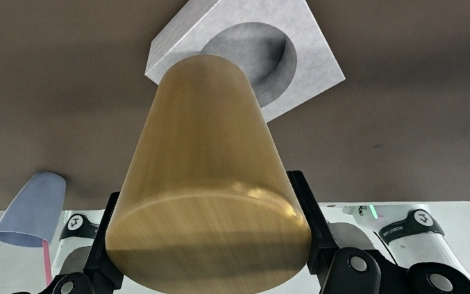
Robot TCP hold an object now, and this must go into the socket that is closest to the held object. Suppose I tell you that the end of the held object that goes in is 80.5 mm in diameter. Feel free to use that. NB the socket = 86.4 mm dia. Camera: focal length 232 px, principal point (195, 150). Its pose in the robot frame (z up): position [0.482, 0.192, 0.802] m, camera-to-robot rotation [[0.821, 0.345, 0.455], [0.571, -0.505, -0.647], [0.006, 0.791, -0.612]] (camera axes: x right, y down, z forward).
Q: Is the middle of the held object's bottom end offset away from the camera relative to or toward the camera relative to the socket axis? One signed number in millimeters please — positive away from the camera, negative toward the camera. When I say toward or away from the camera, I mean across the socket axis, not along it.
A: +5

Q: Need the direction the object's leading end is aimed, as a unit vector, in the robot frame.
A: [0.16, -0.18, -0.97]

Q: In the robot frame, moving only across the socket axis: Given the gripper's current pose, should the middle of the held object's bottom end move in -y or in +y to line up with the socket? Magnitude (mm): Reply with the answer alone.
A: +y, 30 mm

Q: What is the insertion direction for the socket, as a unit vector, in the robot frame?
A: [0.00, 0.00, -1.00]

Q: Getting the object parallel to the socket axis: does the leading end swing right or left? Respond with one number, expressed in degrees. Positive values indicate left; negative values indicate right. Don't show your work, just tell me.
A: -1

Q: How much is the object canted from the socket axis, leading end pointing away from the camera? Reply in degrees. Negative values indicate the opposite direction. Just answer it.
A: +14

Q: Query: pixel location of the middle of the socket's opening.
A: (244, 75)

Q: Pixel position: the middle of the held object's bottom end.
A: (204, 103)

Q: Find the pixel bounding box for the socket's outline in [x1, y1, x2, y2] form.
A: [193, 22, 296, 112]

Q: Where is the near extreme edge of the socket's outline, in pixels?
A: (241, 23)

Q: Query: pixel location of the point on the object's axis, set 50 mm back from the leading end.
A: (205, 138)

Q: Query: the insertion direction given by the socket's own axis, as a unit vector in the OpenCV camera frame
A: [-0.01, -0.79, 0.61]

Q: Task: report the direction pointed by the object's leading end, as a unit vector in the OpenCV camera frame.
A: [0.02, -0.63, 0.78]

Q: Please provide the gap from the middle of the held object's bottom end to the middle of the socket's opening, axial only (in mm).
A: 22 mm

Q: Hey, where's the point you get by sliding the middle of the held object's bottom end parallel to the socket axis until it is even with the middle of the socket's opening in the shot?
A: (203, 87)
